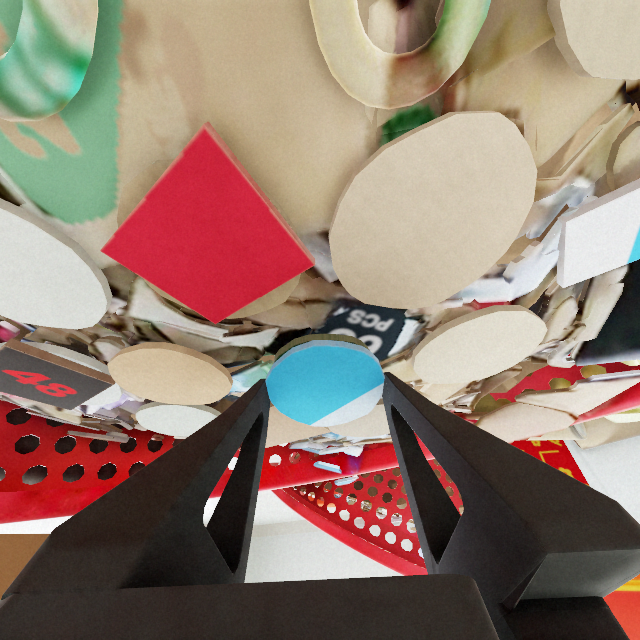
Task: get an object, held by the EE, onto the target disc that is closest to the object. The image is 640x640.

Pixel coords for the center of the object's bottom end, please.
(325, 384)
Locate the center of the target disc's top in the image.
(324, 371)
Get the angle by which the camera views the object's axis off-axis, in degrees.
46.8
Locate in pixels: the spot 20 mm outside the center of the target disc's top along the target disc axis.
(326, 409)
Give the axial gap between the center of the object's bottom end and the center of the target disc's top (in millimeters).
8.1
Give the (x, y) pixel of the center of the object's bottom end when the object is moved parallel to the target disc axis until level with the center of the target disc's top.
(324, 370)
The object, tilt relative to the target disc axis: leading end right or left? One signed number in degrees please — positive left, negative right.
-0.2
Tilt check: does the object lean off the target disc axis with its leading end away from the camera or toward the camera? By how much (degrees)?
14.9° away
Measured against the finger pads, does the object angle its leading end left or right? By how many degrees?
Unclear from this view: somewhere between 21.0° left and 11.0° right. I'd look again from closer, or from another side.
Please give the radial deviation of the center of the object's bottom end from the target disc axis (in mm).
0.8
